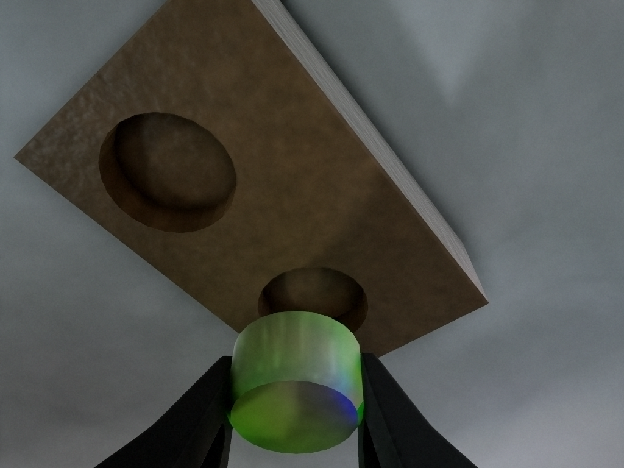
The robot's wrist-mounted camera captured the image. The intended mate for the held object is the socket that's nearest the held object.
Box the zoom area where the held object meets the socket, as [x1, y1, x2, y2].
[220, 150, 470, 400]
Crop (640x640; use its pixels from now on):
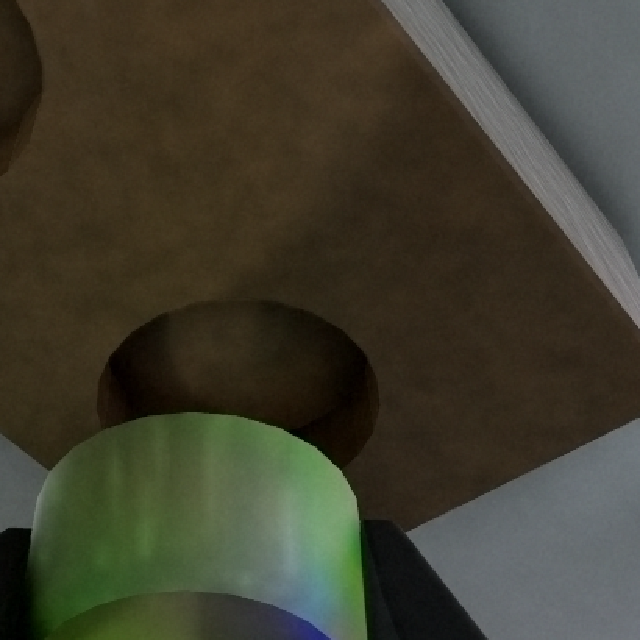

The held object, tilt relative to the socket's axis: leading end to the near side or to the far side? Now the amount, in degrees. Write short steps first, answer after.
Leading end at [197, 526]
10 mm back along its center line: [193, 618]
If it were straight, that would be at [195, 617]
The difference has a component of 0.9 px to the far side
At about 7.1 px/mm, that's 0.9 / 7.1 = 0.1 mm
Its back end leans asin(0.1 / 10) = 1° that way, so its leading end points to the near side
Answer: Near side, 1°

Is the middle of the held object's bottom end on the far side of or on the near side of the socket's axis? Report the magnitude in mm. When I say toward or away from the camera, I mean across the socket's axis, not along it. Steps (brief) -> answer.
Leading end at [197, 526], socket at [238, 407]
Gap along the axis ≈ 20.0 mm
Pushed straight in, it lands at [202, 378]
Its miss has a component of 28.0 px to the near side
Scale that way ≈ 6.71 px/mm
Offset = 28.0 / 6.71 = 4.2 mm
Answer: Near side, 4.2 mm

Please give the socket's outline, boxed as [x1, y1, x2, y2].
[96, 297, 380, 503]

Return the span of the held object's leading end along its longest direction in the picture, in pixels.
324 px

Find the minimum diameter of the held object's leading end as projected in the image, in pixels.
211 px

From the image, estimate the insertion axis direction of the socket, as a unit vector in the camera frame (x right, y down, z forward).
[0.00, -0.58, 0.81]

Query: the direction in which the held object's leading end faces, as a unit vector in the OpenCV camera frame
[0.01, -0.59, 0.81]
